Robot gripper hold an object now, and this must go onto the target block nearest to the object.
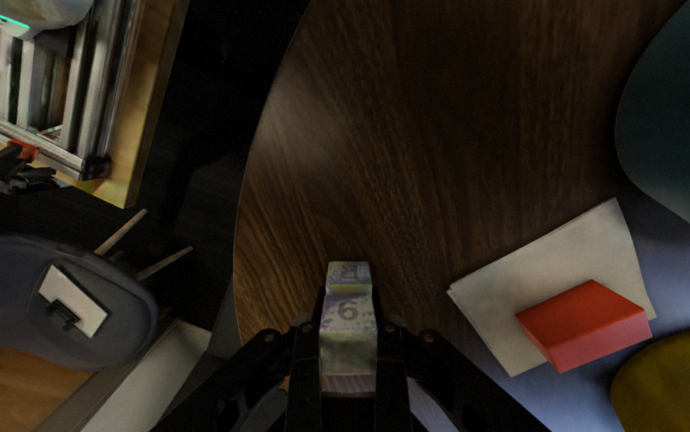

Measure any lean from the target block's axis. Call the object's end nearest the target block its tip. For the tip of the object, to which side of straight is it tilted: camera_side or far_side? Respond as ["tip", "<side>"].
["tip", "far_side"]
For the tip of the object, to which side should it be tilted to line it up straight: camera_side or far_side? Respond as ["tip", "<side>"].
["tip", "camera_side"]
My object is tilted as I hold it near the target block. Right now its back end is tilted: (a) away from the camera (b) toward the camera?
b
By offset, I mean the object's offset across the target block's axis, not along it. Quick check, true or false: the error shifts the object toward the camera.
False
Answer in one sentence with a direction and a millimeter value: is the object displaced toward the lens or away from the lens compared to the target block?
It is displaced 6 mm away from the lens.
